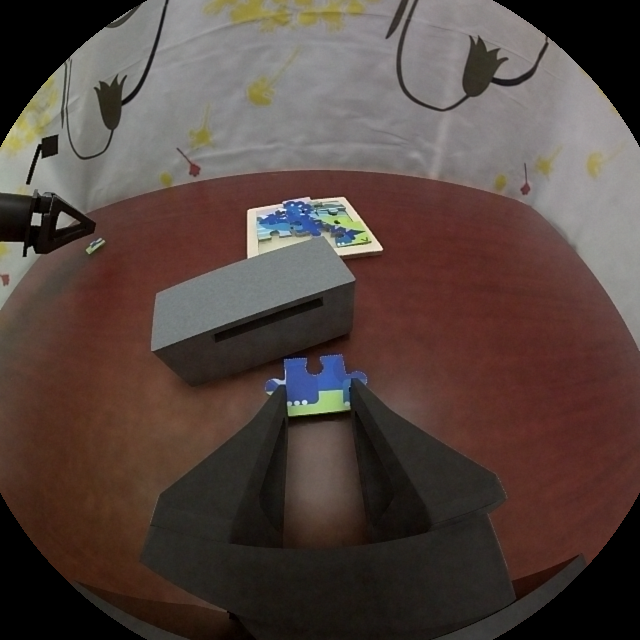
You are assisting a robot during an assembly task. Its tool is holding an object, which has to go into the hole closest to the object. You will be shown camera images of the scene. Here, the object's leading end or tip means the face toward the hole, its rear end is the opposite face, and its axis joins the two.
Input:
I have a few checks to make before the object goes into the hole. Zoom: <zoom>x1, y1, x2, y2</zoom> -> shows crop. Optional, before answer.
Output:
<zoom>160, 200, 430, 470</zoom>
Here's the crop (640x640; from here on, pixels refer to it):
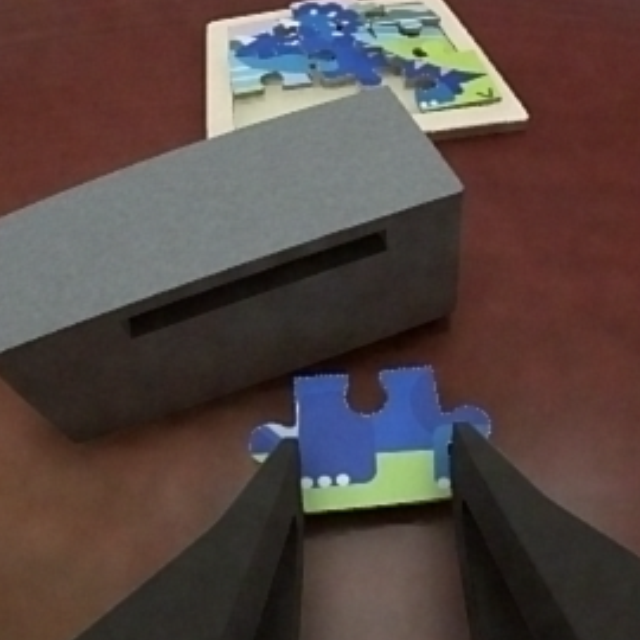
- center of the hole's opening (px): (254, 284)
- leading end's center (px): (363, 375)
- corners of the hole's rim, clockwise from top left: (118, 321), (386, 228), (387, 250), (131, 339)
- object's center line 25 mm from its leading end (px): (377, 486)
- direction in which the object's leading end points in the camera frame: [-0.13, -0.79, 0.60]

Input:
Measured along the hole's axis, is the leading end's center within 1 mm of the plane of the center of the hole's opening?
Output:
no
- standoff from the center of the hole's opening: 1.1 cm
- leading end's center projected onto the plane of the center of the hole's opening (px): (345, 334)
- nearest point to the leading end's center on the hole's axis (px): (270, 331)
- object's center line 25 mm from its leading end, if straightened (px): (408, 477)

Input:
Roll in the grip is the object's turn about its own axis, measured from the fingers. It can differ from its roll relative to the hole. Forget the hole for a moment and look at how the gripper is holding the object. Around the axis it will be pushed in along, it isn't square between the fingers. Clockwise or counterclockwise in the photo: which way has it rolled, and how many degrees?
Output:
clockwise, 2 degrees

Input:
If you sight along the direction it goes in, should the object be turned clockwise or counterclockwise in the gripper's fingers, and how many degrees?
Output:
Counterclockwise, 2 degrees

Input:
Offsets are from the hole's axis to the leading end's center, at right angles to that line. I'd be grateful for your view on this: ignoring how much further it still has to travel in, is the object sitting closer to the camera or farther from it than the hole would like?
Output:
farther

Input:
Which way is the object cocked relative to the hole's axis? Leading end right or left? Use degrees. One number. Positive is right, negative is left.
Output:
14

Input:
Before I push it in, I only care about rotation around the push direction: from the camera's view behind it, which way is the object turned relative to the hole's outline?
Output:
Clockwise

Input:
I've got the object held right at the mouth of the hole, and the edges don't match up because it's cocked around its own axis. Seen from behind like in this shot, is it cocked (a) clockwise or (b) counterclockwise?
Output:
a

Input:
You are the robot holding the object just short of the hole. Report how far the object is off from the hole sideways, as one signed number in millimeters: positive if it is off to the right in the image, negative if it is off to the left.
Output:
+14 mm

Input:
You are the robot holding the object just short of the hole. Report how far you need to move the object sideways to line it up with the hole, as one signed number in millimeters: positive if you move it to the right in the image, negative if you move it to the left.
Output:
-14 mm
